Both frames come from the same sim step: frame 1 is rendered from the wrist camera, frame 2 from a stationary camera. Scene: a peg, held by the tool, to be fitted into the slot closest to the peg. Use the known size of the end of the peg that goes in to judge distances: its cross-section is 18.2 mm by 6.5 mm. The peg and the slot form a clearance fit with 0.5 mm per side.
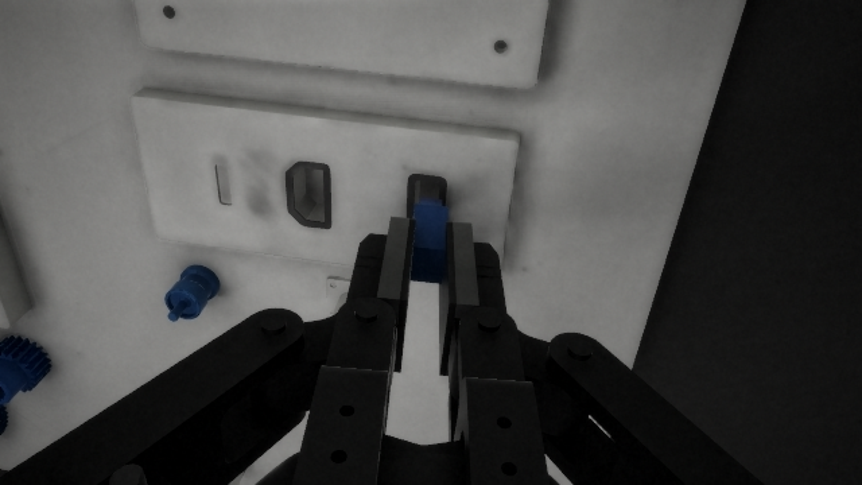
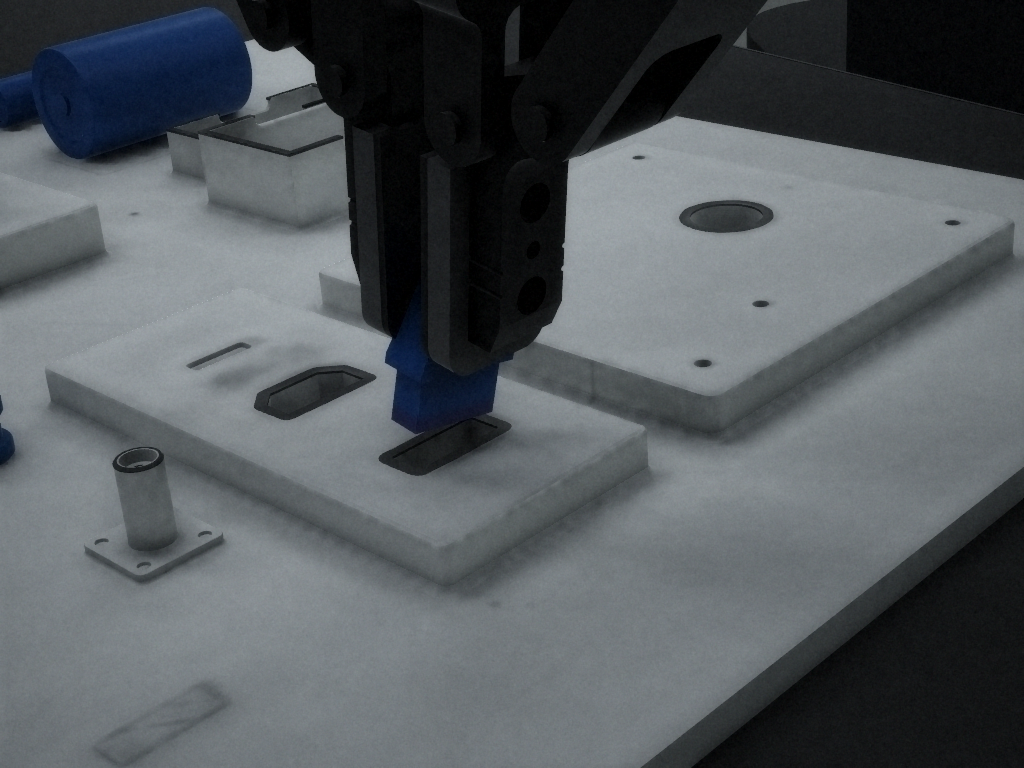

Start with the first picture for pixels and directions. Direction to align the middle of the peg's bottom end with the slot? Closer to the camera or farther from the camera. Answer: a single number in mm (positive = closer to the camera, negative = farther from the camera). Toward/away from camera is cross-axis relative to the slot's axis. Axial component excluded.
+1.3
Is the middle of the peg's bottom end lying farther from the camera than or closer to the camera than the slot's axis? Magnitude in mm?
1.3 mm farther
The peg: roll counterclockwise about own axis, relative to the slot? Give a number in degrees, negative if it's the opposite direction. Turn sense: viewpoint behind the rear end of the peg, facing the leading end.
-2
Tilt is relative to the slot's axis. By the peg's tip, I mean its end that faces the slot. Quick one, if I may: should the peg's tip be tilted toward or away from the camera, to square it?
Toward
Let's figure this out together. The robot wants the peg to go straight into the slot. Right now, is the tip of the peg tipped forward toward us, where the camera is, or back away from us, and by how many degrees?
Back away from us, 11 degrees.
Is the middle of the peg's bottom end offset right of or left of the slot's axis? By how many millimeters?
2.2 mm right
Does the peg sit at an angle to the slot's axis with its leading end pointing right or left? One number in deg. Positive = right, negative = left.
-6
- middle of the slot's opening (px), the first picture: (425, 210)
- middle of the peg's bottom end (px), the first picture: (427, 226)
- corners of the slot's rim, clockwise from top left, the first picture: (414, 180), (439, 183), (435, 238), (412, 235)
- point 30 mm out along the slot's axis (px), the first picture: (407, 265)
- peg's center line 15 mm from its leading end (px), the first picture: (427, 247)
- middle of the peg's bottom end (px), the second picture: (442, 415)
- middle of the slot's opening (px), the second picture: (445, 442)
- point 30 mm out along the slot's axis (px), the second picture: (429, 282)
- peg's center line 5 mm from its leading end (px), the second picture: (446, 389)
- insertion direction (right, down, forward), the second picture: [0.07, 0.90, 0.43]
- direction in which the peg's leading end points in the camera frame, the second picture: [-0.14, 0.90, 0.41]
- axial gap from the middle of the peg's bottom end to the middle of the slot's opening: 6.5 mm
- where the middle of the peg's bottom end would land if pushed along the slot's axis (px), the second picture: (445, 448)
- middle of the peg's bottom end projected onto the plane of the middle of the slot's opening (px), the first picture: (431, 216)
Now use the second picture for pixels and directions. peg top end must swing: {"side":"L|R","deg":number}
{"side":"L","deg":12}
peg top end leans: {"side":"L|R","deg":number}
{"side":"R","deg":12}
